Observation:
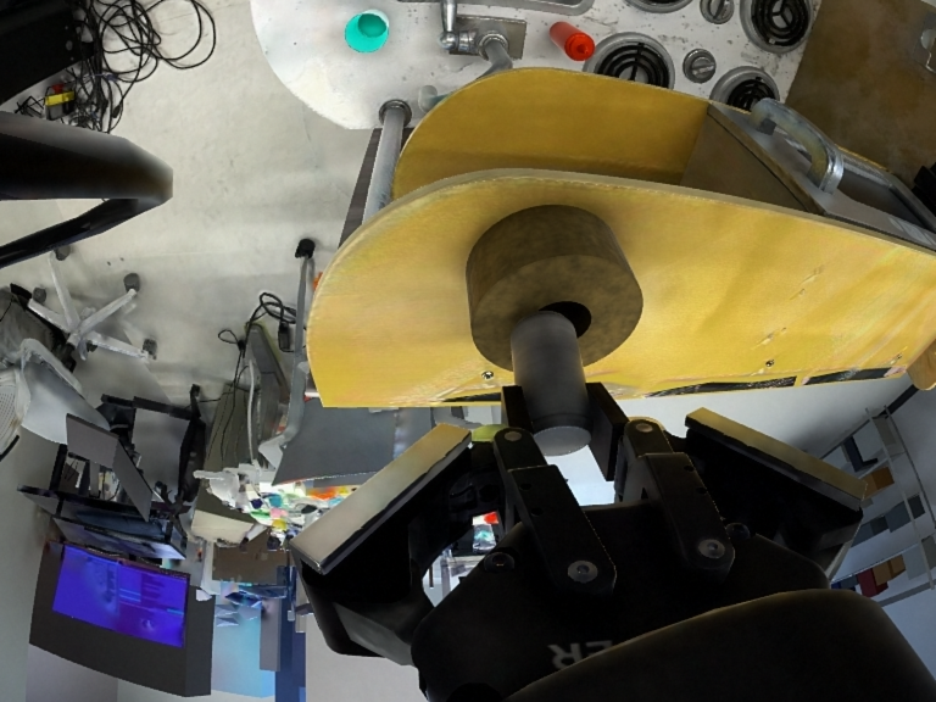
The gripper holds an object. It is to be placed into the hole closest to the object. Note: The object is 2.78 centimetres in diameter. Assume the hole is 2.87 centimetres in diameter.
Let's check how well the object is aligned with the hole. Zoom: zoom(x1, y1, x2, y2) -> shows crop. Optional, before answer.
zoom(390, 260, 640, 510)
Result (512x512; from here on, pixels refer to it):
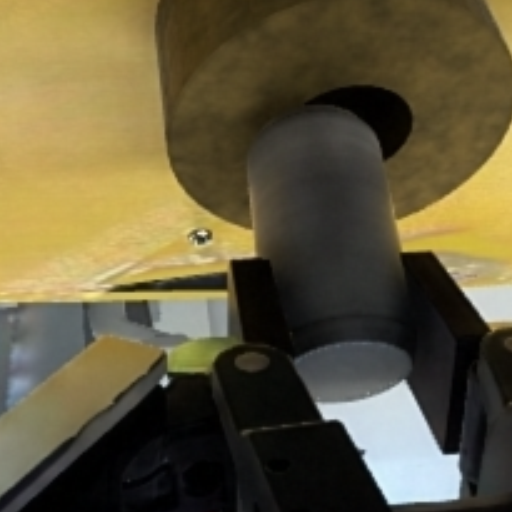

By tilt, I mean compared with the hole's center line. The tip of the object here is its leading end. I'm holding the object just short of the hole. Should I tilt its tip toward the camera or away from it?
Toward the camera.

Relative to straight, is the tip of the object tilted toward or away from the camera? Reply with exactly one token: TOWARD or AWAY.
AWAY

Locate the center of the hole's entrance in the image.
(347, 133)

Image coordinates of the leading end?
(311, 143)

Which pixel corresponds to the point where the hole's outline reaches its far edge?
(356, 173)

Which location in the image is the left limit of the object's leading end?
(253, 156)

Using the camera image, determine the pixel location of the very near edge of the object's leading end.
(299, 103)

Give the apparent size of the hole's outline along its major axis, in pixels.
135

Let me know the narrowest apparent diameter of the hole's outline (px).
87

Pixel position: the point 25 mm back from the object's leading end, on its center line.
(326, 241)

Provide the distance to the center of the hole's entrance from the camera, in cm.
19.5 cm

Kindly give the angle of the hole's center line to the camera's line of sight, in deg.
50

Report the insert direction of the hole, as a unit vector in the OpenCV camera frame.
[-0.07, -0.78, 0.62]

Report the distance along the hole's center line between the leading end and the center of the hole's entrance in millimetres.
2.2 mm

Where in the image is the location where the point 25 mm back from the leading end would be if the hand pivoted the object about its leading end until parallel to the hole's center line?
(333, 242)

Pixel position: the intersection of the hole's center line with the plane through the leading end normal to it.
(349, 141)

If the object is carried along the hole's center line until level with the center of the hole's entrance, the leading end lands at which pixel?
(309, 136)
